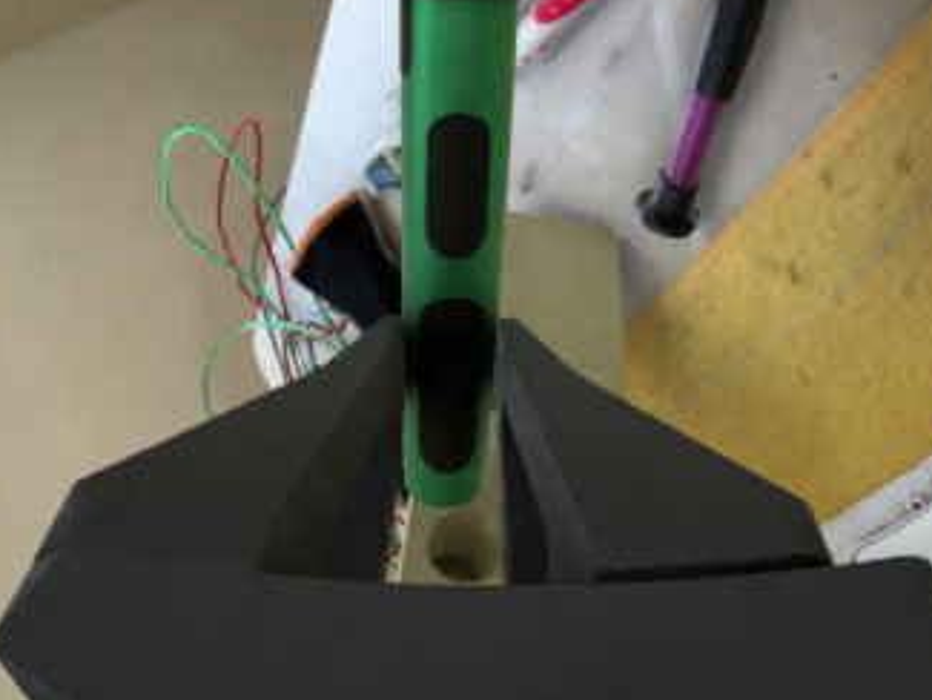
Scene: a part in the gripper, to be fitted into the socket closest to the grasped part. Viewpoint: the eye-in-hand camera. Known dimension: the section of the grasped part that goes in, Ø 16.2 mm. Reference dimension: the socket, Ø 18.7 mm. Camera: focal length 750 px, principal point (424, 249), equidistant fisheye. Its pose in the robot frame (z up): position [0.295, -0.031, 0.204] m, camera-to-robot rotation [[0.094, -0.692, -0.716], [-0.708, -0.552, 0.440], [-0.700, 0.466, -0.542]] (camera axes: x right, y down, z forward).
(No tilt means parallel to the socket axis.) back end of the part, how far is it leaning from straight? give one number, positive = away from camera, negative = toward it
+13°
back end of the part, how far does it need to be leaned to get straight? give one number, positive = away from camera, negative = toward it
-13°
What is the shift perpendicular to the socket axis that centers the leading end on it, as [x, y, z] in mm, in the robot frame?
[0.0, -7.8, -4.3]
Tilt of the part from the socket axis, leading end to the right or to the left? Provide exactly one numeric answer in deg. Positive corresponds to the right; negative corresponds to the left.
9
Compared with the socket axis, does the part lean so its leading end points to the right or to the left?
right
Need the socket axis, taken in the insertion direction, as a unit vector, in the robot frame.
[-1.00, 0.00, 0.00]
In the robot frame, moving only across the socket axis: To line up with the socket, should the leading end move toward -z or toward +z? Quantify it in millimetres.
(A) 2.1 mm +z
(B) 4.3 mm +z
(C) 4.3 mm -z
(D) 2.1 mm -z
C
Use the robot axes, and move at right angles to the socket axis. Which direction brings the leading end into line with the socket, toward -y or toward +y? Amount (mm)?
7.8 mm -y
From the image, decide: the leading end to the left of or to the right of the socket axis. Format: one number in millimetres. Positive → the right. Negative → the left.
-9.0
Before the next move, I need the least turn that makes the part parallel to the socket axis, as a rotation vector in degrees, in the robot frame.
[0, -7, -14]
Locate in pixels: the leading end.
(444, 480)
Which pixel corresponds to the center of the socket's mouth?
(466, 545)
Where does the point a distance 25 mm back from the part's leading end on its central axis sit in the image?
(447, 388)
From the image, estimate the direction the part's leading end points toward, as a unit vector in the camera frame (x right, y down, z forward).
[-0.01, 0.86, 0.52]
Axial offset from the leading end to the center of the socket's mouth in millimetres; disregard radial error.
29.7 mm
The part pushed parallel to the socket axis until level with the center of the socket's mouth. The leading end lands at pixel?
(429, 535)
